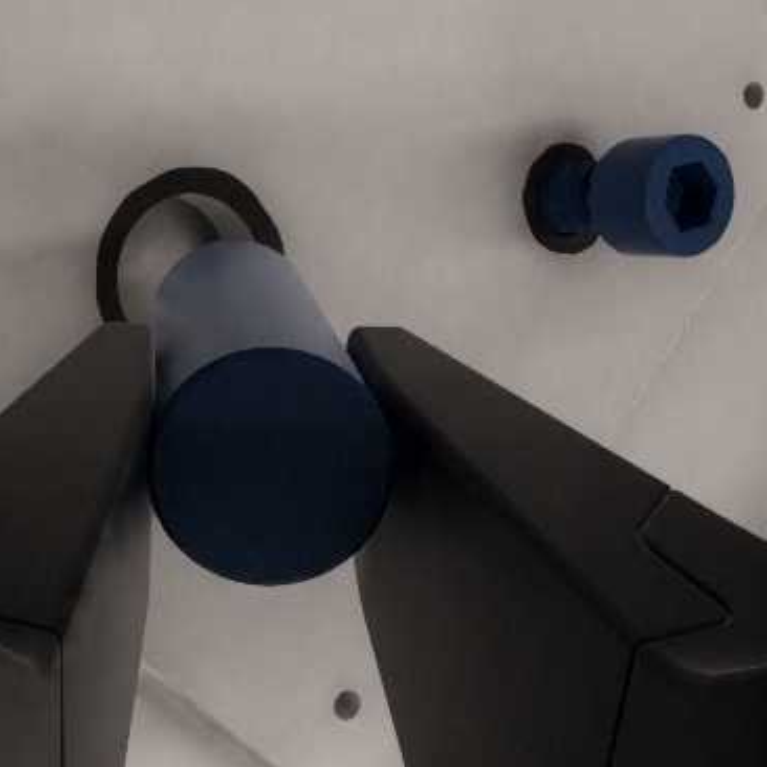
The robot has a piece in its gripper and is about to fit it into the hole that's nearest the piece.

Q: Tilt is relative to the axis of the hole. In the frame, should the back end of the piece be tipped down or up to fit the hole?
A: up

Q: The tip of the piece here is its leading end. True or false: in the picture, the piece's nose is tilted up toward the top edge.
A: True

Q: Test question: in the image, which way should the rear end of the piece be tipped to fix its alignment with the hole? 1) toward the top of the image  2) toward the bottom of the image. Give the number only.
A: 1

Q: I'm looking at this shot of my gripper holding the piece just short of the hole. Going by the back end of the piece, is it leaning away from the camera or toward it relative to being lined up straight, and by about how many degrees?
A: Toward the camera, 25.7°

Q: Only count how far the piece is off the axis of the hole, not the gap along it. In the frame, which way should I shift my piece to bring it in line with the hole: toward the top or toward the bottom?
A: top

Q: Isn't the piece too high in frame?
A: No

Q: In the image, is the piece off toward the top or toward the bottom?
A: Bottom

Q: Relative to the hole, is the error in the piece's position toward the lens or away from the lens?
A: Away from the lens

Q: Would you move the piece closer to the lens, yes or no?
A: Yes

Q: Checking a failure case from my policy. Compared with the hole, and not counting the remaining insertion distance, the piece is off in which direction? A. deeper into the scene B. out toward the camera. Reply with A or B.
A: A
